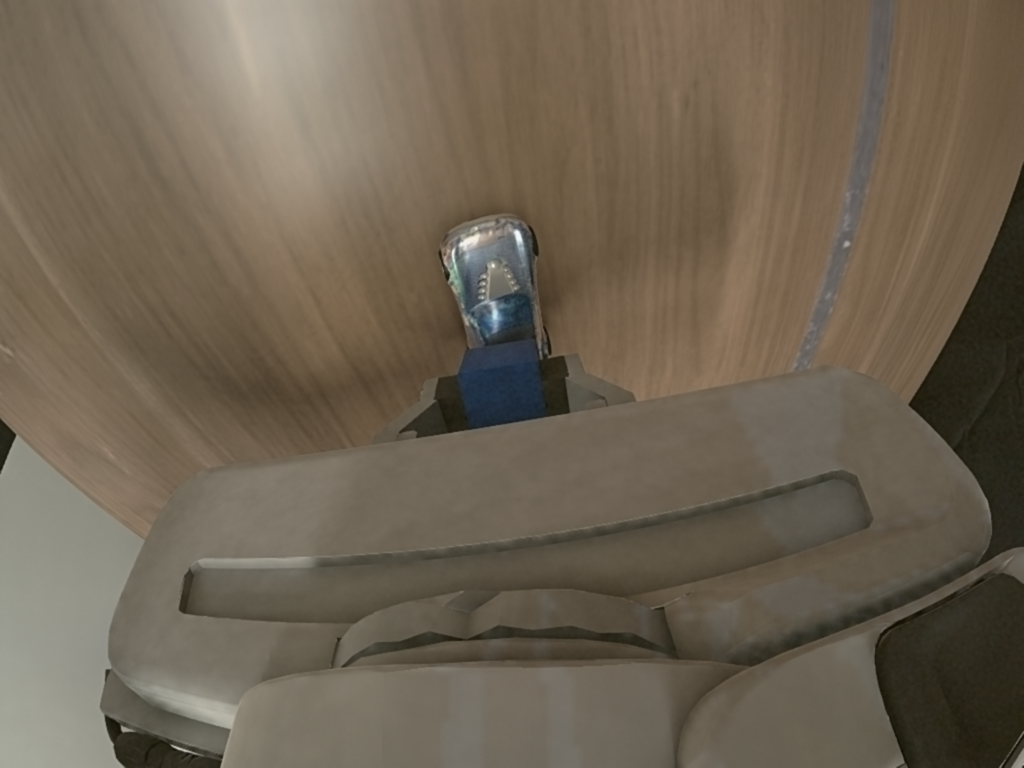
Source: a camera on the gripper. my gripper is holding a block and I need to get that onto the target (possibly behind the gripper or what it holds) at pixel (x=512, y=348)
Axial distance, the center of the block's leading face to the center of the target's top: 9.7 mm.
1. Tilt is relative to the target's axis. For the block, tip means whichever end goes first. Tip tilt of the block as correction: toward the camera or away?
As correction, the tip should be tilted 27.2° toward the camera.

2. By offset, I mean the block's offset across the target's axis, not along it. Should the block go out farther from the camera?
No

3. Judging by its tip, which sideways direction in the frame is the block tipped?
Right

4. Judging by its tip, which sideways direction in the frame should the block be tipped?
Left
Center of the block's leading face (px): [505, 376]
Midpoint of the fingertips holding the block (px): [505, 381]
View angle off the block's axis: 20.9 degrees
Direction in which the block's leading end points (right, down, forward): [0.01, -0.37, 0.93]
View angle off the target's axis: 43.6 degrees
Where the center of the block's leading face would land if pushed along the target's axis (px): [499, 358]
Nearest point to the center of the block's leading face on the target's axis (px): [519, 366]
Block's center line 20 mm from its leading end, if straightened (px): [520, 417]
